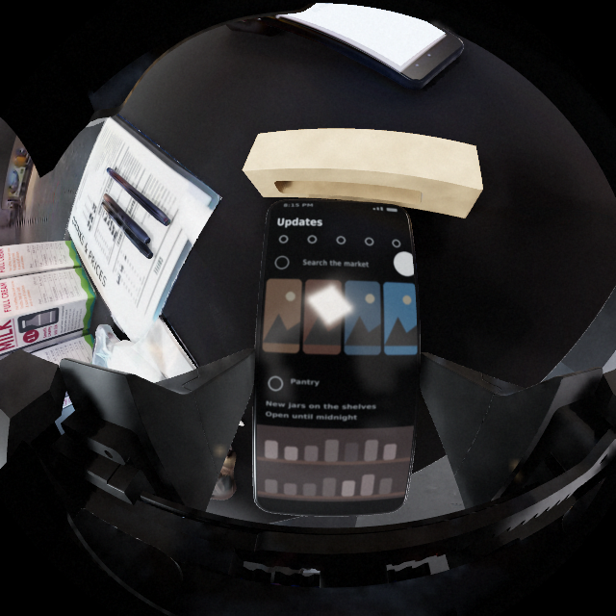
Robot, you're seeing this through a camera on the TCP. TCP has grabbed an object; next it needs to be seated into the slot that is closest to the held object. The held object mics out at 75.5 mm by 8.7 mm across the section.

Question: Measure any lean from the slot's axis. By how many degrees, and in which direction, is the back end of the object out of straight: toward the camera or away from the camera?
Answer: 4°, toward the camera
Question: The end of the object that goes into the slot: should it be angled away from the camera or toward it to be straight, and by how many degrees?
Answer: Toward the camera, 4°
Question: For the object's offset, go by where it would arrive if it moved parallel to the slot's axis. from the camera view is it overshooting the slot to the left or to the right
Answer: to the left
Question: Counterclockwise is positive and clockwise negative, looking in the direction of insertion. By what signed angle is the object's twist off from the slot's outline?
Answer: -12°
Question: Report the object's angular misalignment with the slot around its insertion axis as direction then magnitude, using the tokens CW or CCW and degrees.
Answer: CW 12
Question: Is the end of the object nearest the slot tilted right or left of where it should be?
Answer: left
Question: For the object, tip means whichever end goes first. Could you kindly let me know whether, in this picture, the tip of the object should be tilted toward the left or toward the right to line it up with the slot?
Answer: The tip should be tilted toward the right.
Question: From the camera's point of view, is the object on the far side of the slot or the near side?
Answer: The far side
